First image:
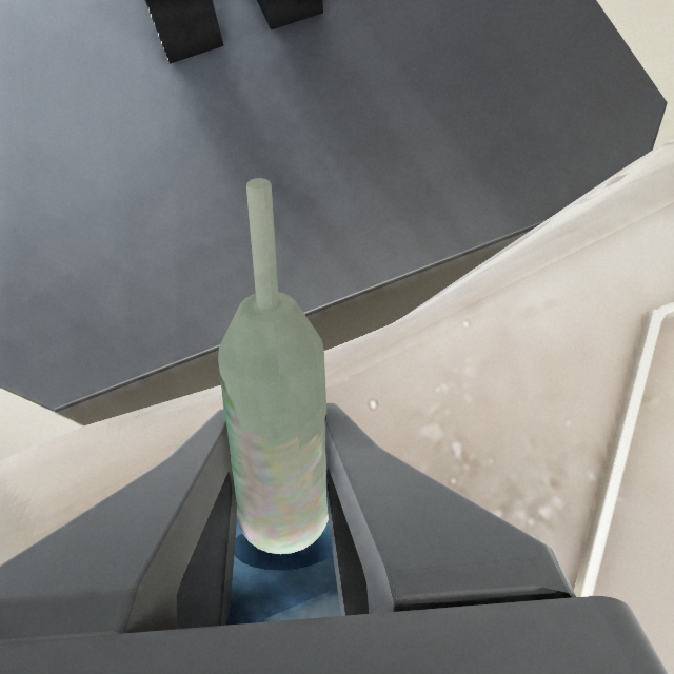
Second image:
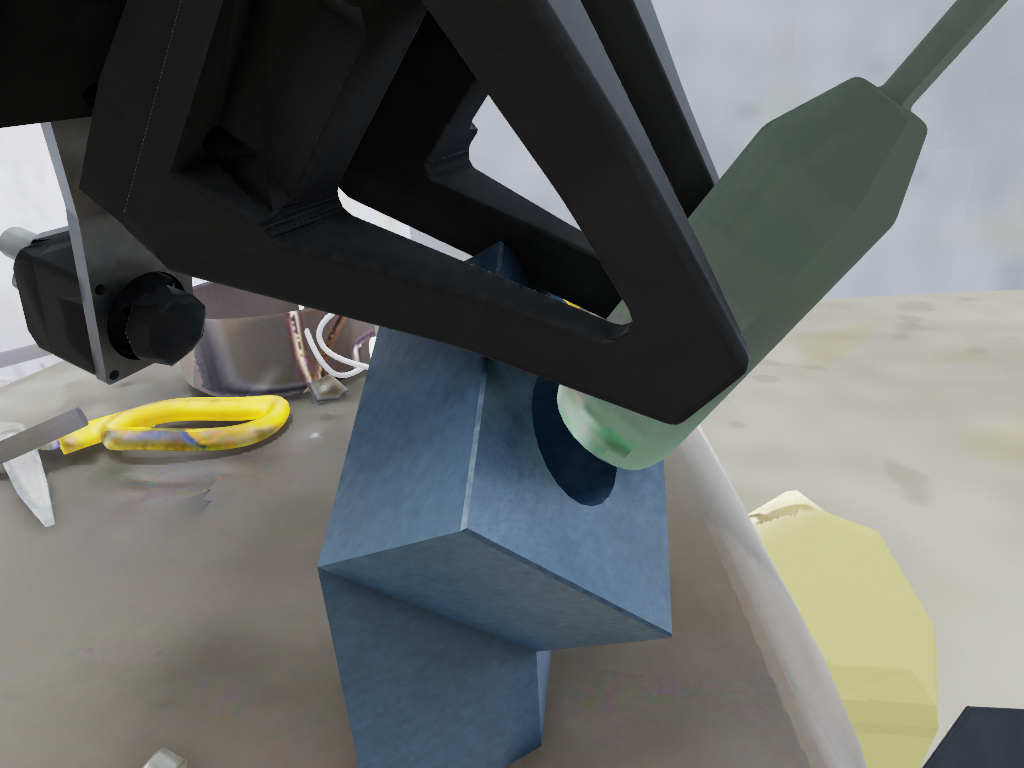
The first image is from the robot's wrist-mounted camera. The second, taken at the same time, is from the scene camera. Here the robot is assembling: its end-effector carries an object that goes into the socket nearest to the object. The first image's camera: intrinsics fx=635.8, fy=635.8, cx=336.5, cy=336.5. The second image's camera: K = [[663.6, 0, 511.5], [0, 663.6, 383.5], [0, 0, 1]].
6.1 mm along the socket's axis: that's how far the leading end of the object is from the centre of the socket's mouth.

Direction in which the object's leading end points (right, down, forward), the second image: [-0.46, 0.65, 0.60]
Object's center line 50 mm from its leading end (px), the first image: (271, 347)
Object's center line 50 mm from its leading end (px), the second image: (830, 170)
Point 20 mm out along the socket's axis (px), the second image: (682, 399)
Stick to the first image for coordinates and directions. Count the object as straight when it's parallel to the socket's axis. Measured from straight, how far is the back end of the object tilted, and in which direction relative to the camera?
27°, toward the camera
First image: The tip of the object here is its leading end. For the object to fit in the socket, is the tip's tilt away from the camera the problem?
Yes
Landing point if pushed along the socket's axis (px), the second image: (577, 431)
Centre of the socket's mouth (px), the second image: (577, 433)
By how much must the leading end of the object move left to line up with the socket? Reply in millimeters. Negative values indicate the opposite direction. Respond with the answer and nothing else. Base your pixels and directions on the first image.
-0.3
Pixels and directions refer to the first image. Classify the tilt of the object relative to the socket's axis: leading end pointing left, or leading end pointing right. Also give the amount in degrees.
Right, 1 degree
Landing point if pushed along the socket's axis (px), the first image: (285, 542)
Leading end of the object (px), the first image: (284, 518)
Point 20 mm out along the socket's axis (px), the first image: (282, 461)
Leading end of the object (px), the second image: (607, 422)
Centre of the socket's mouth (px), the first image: (286, 542)
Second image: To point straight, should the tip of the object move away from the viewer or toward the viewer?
toward
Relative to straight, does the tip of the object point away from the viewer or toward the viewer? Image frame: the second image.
away
